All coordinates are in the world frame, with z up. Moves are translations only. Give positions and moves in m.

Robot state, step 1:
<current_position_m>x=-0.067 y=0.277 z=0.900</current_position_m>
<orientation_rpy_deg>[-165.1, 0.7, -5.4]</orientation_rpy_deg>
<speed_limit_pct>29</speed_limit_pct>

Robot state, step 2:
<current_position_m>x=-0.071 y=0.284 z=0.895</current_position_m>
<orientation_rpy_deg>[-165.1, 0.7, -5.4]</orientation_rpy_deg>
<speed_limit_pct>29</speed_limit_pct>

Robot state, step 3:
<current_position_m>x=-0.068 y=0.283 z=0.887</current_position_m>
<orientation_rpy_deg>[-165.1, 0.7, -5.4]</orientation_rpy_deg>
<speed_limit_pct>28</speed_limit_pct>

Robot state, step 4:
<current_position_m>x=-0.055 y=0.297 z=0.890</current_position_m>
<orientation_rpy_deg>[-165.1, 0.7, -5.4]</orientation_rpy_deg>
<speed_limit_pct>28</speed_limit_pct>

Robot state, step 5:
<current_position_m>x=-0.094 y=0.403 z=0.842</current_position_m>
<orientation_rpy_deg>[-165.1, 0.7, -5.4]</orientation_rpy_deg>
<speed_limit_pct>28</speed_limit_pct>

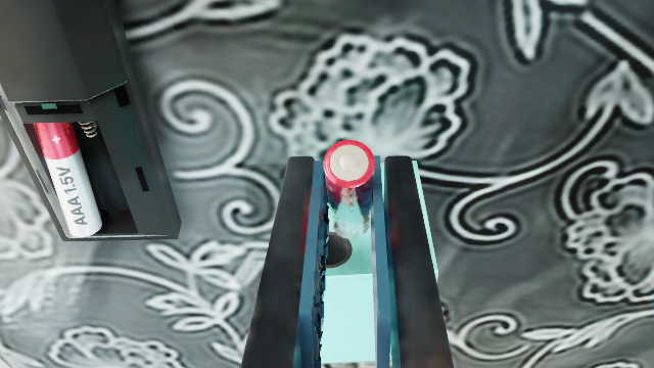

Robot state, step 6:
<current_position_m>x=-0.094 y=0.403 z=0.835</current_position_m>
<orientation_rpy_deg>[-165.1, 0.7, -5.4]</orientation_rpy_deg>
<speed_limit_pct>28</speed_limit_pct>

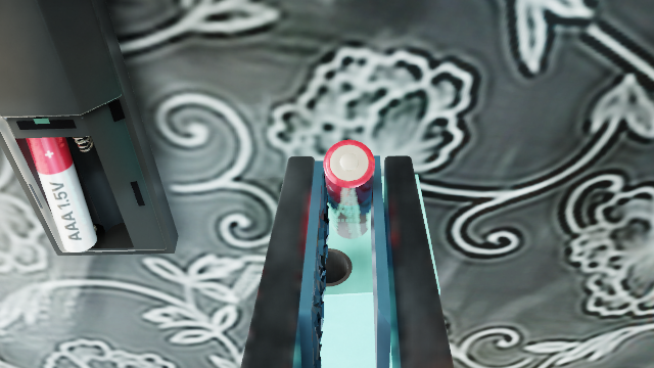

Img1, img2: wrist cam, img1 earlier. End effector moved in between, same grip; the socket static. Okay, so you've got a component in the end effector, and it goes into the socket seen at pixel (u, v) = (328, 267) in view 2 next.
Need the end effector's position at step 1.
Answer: x=-0.067 y=0.277 z=0.900
